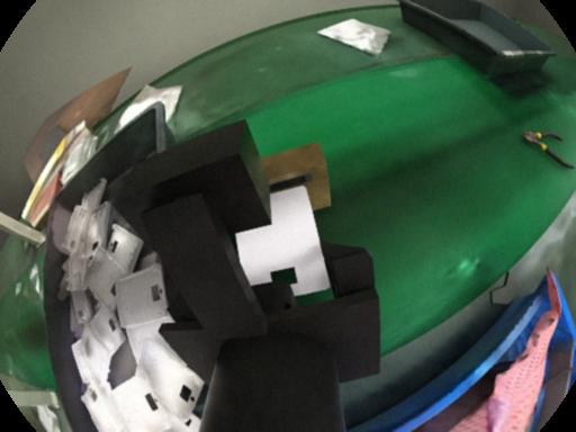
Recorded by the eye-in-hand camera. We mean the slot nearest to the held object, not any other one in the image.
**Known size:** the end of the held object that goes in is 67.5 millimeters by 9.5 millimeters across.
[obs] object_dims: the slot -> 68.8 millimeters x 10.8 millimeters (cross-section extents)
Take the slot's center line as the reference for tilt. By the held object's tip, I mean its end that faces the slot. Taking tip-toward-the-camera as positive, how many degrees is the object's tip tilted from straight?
7.3 degrees
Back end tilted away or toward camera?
away
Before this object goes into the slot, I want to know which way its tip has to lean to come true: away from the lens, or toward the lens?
Away from the lens
